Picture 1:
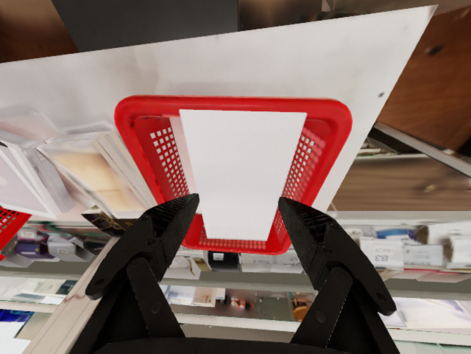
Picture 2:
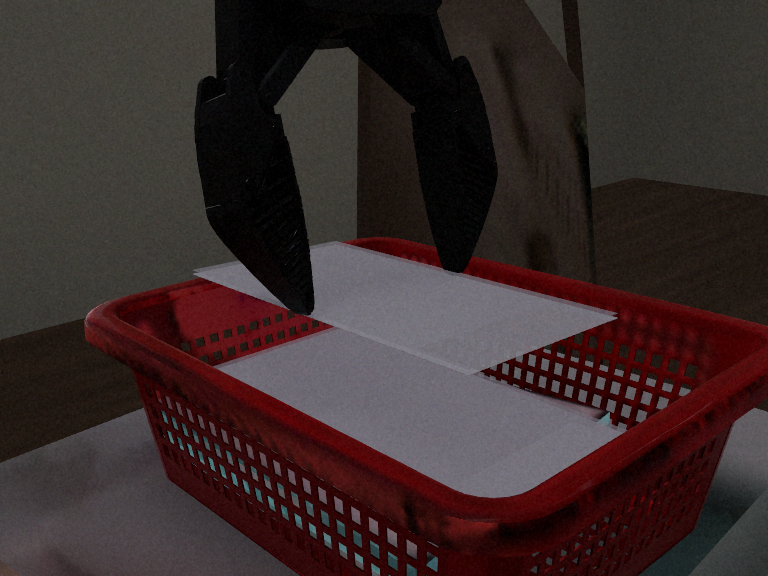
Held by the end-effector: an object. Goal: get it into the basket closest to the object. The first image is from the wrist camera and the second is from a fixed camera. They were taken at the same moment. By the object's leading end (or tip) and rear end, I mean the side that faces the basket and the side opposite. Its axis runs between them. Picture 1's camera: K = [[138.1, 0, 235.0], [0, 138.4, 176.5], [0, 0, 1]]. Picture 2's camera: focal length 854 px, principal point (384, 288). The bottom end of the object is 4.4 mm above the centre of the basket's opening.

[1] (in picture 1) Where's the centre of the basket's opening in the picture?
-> (230, 209)
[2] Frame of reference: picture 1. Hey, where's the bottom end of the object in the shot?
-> (238, 197)
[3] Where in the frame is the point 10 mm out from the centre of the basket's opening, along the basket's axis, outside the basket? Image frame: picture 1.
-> (229, 216)
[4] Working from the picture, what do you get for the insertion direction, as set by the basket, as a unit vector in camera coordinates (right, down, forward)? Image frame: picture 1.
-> [0.06, -0.63, 0.77]
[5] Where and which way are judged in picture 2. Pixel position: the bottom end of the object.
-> (385, 294)
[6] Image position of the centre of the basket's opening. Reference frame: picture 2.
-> (413, 325)
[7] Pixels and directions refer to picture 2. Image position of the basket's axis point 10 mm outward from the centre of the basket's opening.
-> (414, 301)
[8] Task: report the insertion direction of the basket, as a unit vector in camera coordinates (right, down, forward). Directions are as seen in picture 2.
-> [0.01, 0.95, 0.30]
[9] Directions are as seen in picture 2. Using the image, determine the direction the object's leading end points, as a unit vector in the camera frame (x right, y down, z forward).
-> [0.00, 0.96, 0.28]
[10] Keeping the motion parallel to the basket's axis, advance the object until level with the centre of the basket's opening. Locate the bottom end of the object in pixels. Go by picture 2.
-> (386, 303)
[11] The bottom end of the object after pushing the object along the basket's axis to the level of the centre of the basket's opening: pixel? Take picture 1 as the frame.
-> (238, 194)
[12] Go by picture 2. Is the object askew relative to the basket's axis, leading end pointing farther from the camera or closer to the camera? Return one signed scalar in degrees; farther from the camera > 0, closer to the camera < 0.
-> -2
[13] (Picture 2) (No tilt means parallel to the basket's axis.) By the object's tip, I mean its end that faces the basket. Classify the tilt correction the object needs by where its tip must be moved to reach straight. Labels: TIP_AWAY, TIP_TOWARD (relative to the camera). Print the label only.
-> TIP_AWAY
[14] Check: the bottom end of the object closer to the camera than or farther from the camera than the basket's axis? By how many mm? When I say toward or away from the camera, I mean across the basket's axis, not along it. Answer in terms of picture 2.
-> 27.0 mm farther
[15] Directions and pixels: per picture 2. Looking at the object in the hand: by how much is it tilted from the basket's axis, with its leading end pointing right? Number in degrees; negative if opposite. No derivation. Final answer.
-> 0
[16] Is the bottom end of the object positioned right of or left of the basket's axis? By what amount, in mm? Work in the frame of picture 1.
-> 8.9 mm right
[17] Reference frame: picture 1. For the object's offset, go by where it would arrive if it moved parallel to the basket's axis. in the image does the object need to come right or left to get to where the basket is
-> left
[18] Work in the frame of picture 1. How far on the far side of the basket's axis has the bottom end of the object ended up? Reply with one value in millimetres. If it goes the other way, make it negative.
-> -28.0
